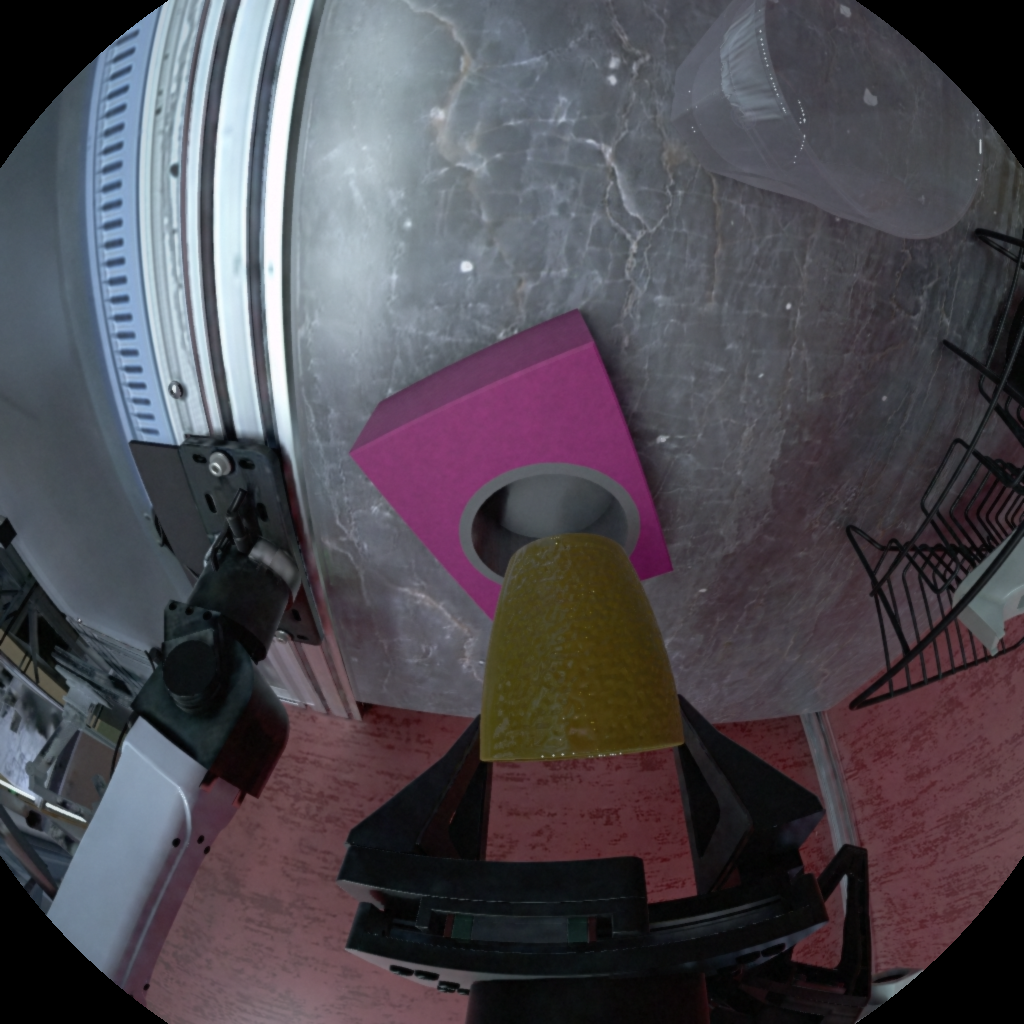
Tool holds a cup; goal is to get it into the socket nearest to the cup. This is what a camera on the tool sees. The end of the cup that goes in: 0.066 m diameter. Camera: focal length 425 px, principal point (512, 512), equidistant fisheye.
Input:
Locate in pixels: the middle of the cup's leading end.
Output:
(567, 562)
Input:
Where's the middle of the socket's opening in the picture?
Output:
(550, 538)
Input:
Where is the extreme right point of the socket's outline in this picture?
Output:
(628, 531)
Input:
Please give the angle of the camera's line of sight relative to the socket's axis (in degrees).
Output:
44.7
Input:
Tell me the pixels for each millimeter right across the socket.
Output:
2.2
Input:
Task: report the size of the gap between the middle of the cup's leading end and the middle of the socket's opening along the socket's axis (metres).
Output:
0.0149
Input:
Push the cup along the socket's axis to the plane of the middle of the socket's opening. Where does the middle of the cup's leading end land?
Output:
(565, 537)
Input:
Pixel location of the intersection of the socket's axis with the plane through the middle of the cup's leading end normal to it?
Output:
(551, 562)
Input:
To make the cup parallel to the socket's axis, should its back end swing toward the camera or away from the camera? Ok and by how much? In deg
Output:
14.6° toward
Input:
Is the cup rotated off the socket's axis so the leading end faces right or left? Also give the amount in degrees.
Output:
0.5° left
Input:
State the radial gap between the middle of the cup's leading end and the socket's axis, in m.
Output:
0.0066
